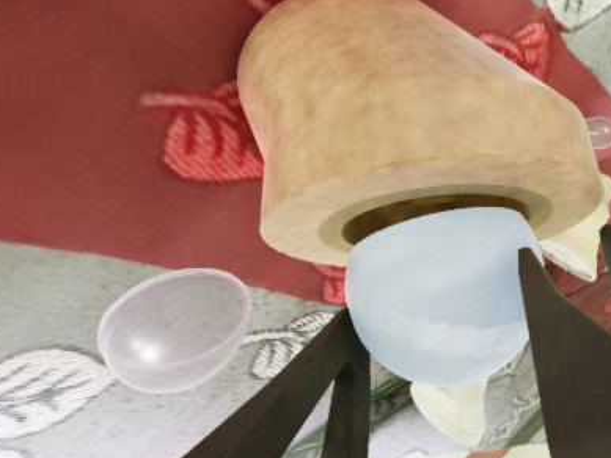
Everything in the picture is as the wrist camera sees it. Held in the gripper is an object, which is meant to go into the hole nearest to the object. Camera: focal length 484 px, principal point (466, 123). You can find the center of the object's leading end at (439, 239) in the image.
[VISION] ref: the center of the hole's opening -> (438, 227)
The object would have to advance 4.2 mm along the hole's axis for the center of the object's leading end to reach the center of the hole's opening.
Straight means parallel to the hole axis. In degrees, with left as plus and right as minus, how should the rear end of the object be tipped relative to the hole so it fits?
+6°
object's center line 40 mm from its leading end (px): (466, 375)
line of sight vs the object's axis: 75 degrees
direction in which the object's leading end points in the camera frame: [-0.22, -0.86, 0.46]
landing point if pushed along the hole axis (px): (437, 227)
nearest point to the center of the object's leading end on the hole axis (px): (440, 239)
